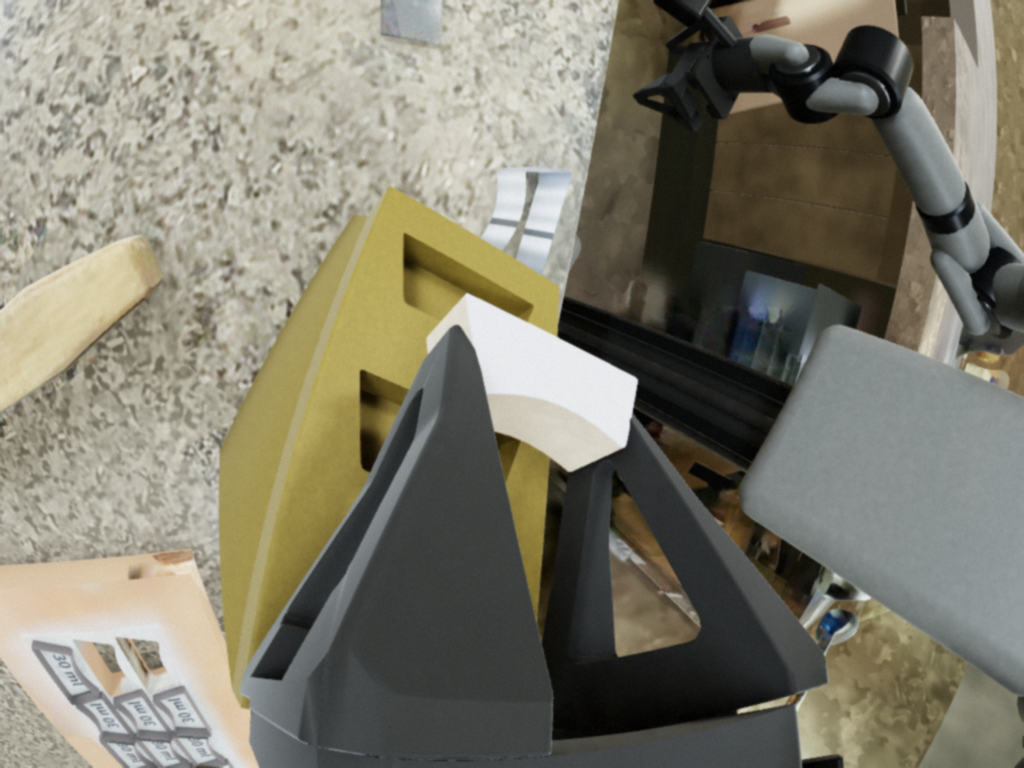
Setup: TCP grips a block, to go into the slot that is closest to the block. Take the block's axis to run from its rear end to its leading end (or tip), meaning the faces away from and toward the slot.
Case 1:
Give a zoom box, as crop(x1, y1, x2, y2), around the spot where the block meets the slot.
crop(290, 200, 650, 560)
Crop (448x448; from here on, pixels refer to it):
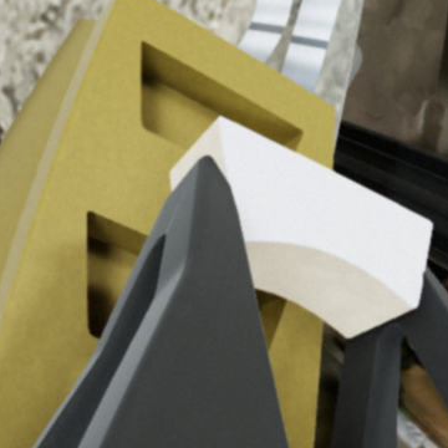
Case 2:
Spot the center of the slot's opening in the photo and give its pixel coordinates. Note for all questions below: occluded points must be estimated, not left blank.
[186, 308]
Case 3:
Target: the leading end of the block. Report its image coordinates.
[276, 263]
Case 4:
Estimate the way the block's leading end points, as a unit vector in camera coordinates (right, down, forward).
[-0.56, 0.42, 0.71]
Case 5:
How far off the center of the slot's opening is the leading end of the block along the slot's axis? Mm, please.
24.6 mm
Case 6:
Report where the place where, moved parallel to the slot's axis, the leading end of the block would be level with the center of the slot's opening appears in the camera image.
[207, 297]
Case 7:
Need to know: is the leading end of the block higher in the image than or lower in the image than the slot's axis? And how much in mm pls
0.0 mm
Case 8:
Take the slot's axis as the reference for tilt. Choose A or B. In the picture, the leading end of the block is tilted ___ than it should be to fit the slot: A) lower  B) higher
A
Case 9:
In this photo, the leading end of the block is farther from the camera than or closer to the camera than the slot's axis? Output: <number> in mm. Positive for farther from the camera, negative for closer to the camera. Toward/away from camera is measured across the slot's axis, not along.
6.1
